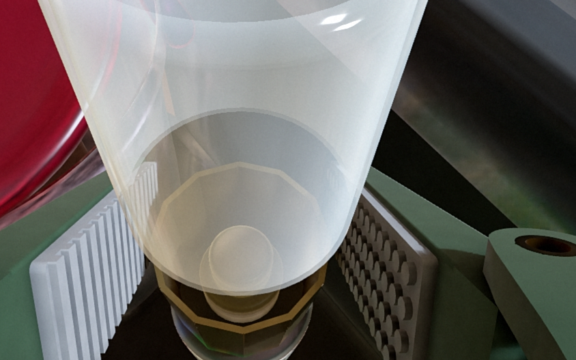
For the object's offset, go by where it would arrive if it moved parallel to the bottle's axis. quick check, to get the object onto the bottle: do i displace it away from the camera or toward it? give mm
toward the camera, 7 mm
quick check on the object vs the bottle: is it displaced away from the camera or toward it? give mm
away from the camera, 7 mm
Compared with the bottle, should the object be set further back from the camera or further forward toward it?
Further forward
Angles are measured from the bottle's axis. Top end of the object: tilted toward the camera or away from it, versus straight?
Away
